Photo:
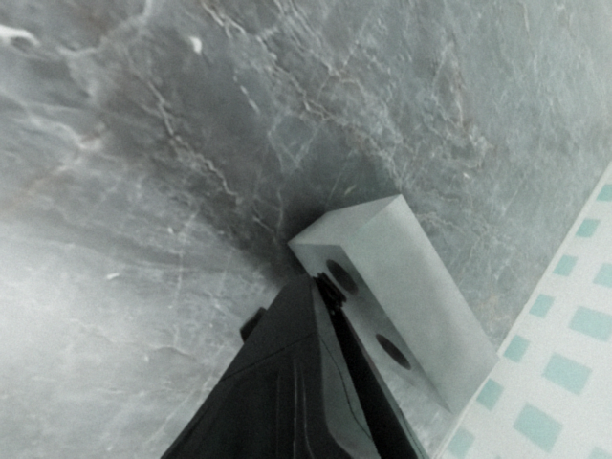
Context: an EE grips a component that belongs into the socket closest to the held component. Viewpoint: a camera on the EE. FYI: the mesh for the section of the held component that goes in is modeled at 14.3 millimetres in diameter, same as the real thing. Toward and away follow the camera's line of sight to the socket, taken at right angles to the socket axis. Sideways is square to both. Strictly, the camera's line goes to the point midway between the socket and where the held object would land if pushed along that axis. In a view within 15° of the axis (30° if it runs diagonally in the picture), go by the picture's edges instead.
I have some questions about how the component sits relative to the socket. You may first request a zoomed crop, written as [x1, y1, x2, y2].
[290, 240, 390, 340]
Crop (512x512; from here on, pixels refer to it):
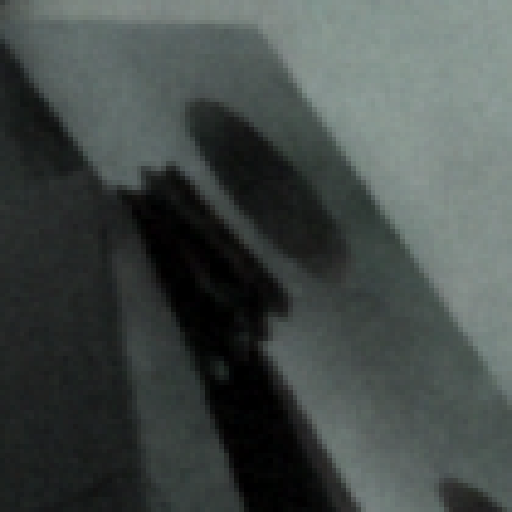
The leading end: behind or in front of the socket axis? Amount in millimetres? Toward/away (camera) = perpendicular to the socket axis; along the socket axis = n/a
Behind, 2.3 mm
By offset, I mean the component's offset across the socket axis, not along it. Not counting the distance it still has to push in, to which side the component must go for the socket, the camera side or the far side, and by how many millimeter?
To the camera side, 2.3 mm.
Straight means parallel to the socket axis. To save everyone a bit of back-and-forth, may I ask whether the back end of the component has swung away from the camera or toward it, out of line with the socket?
Away
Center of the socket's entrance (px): [266, 191]
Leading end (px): [232, 229]
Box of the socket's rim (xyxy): [185, 96, 354, 286]
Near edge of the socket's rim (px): [293, 166]
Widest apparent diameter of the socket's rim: 245 px
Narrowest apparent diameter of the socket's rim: 68 px
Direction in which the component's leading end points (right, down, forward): [0.75, -0.66, 0.04]
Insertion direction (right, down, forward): [0.76, -0.58, 0.29]
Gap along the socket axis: 2.8 mm
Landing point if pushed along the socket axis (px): [263, 202]
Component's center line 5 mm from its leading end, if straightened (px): [178, 278]
